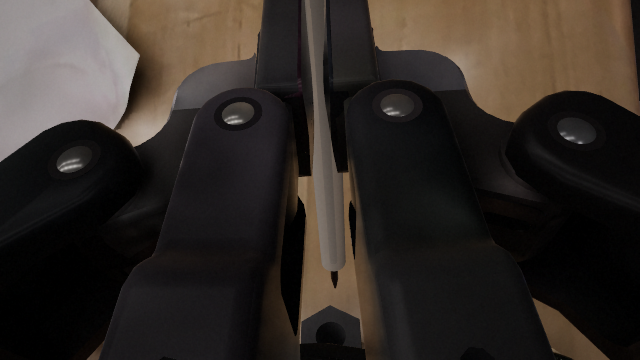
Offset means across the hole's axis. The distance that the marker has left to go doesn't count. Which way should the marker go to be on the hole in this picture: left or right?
left
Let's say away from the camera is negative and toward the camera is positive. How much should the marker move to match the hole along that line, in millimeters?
+1.7 mm
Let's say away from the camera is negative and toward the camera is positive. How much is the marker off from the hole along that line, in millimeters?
-1.7 mm
